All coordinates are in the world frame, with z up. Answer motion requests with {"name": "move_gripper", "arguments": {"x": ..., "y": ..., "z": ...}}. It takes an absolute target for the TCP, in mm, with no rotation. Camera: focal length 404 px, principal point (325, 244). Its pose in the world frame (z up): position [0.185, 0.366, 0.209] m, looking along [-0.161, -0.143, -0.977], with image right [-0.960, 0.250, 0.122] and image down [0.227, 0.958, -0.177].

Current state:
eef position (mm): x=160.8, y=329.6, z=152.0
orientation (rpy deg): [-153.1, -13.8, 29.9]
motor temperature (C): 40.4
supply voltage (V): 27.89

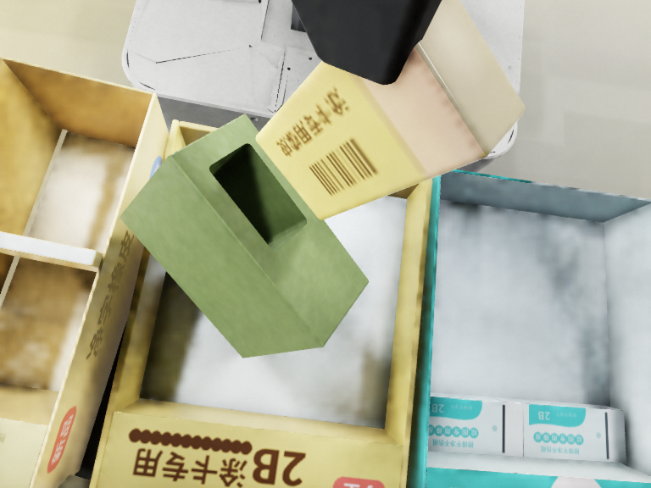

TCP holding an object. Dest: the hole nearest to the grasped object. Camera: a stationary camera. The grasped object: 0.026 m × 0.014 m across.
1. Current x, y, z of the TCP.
x=160.8, y=329.6, z=152.0
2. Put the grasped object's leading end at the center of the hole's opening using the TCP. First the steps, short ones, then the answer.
Now at x=160.8, y=329.6, z=152.0
Move by x=12.0, y=1.3, z=-13.9
x: 160.8 + 12.0 = 172.8
y: 329.6 + 1.3 = 330.9
z: 152.0 - 13.9 = 138.1
=> {"name": "move_gripper", "arguments": {"x": 172.8, "y": 330.9, "z": 138.1}}
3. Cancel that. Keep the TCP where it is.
{"name": "move_gripper", "arguments": {"x": 160.8, "y": 329.6, "z": 152.0}}
